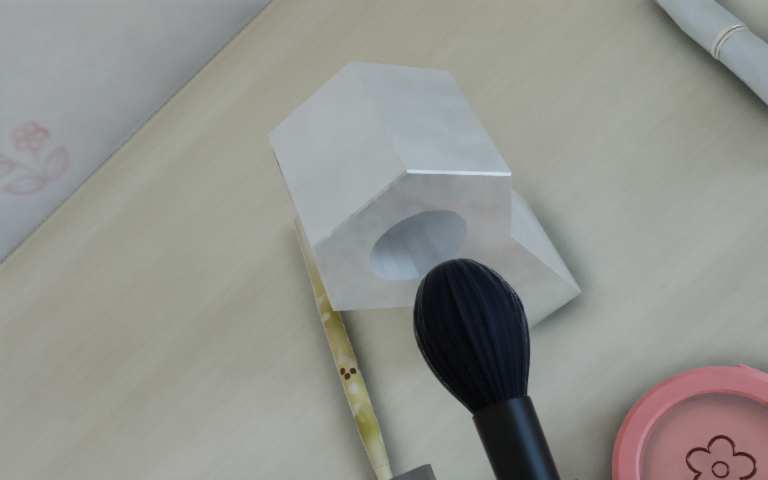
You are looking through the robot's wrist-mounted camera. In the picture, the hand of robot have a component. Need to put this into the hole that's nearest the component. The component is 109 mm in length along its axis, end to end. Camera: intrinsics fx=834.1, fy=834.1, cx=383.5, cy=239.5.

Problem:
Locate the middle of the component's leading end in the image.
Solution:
(446, 264)
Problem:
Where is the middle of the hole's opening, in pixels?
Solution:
(419, 246)
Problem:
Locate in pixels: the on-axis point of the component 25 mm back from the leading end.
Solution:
(481, 355)
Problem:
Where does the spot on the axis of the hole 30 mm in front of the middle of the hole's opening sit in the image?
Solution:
(464, 338)
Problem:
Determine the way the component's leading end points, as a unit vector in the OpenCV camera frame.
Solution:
[-0.31, -0.86, 0.40]
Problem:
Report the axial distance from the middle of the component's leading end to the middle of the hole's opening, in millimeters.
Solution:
12.0 mm
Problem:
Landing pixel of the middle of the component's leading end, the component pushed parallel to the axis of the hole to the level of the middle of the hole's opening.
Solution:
(428, 229)
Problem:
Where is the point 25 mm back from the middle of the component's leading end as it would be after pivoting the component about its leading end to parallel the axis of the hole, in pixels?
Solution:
(487, 345)
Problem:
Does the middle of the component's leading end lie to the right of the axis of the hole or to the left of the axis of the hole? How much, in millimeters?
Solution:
Right, 4.1 mm
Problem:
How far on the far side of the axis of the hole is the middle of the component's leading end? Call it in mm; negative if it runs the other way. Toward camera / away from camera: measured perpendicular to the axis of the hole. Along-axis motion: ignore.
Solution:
-5.2
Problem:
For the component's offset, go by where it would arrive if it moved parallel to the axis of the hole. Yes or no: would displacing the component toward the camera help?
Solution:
No
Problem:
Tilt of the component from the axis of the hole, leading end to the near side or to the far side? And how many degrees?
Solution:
Near side, 11°
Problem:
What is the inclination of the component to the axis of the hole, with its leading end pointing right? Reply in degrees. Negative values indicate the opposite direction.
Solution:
+5
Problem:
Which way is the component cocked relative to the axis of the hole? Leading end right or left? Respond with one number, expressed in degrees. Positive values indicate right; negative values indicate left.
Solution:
+5
